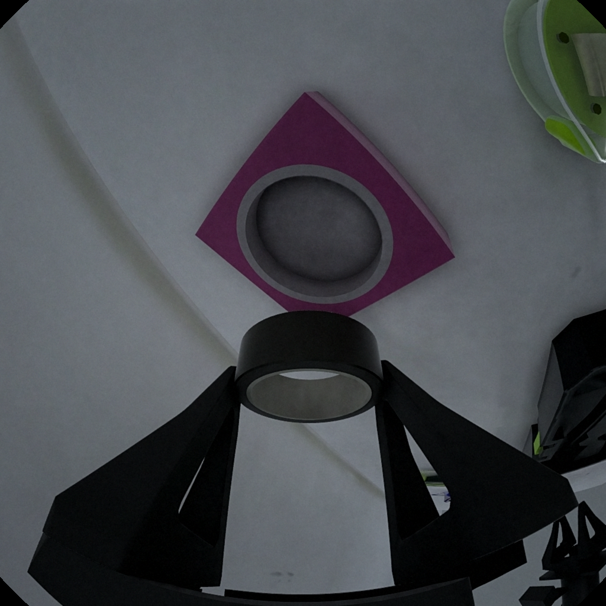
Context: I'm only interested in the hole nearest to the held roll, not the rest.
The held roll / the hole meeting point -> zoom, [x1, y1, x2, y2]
[170, 90, 490, 410]
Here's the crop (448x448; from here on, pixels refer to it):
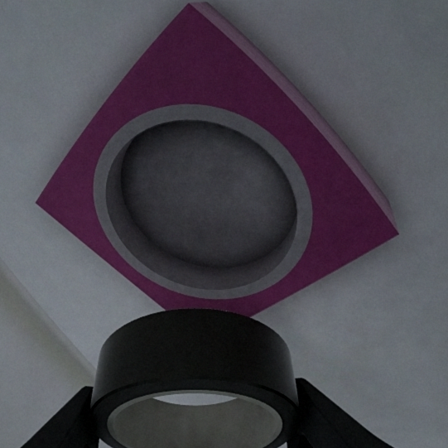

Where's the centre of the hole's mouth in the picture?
(196, 214)

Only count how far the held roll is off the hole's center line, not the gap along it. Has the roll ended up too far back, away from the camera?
Yes

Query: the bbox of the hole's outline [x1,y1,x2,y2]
[105, 119, 297, 289]

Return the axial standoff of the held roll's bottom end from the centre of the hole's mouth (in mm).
28.5 mm

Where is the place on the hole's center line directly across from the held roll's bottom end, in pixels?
(164, 283)

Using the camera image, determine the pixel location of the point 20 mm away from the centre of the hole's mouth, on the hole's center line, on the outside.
(175, 259)

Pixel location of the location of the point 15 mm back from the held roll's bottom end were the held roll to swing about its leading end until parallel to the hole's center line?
(179, 418)

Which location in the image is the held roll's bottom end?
(194, 371)

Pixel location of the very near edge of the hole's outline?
(225, 125)

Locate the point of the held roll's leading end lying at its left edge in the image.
(99, 356)

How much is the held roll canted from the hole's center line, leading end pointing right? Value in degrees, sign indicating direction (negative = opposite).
-15

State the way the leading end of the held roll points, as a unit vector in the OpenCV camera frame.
[0.02, -0.73, 0.69]
